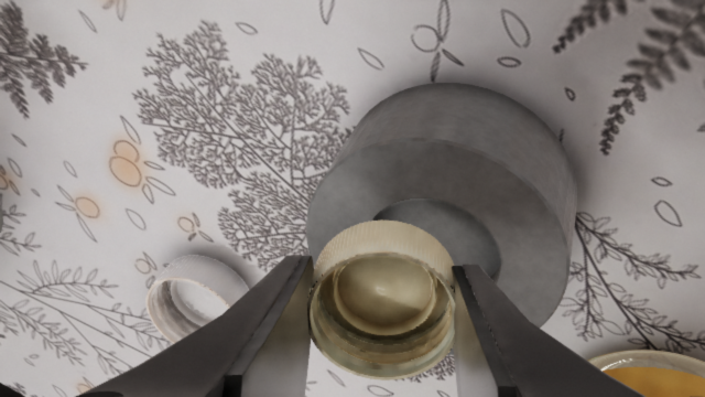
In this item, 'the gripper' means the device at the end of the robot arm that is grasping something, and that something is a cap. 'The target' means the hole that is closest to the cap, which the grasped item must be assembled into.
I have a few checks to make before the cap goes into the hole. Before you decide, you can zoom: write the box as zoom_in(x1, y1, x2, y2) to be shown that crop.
zoom_in(220, 97, 520, 397)
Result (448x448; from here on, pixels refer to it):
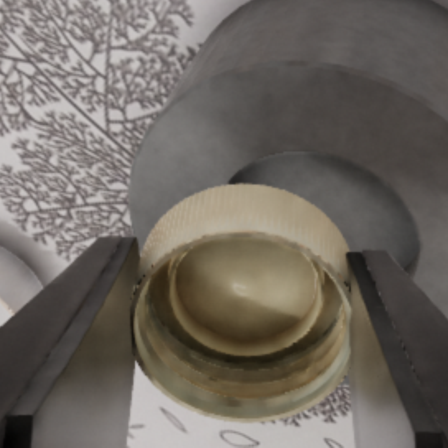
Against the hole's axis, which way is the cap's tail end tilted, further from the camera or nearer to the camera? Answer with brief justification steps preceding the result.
Leading end at (246, 276)
10 mm back along its center line: (243, 317)
If it were straight, that would be at (226, 322)
The difference has a component of 9.6 px nearer to the camera
At about 5.4 px/mm, that's 9.6 / 5.4 = 1.8 mm
Its tail end leans asin(1.8 / 10) = 10° that way, so its leading end points further from the camera
Final answer: nearer
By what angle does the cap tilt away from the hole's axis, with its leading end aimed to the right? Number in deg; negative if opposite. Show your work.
Leading end at (246, 276)
10 mm back along its center line: (243, 317)
If it were straight, that would be at (226, 322)
The difference has a component of 14.3 px to the right
At about 7.52 px/mm, that's 14.3 / 7.52 = 1.9 mm
Its tail end leans asin(1.9 / 10) = 11° that way, so its leading end points to the left
Final answer: -11
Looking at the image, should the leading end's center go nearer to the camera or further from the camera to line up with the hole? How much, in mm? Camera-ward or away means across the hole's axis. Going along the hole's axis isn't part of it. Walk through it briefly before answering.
Leading end at (246, 276), hole at (314, 239)
Gap along the axis ≈ 19.4 mm
Pushed straight in, it lands at (279, 198)
Its miss has a component of 24.8 px nearer to the camera
Scale that way ≈ 5.02 px/mm
Offset = 24.8 / 5.02 = 4.9 mm
Final answer: 4.9 mm further
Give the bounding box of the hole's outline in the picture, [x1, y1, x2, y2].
[214, 151, 419, 319]
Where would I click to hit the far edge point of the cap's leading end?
(218, 359)
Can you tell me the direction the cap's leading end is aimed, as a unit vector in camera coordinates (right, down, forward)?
[0.07, -0.45, 0.89]
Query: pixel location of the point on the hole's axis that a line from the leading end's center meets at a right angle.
(285, 319)
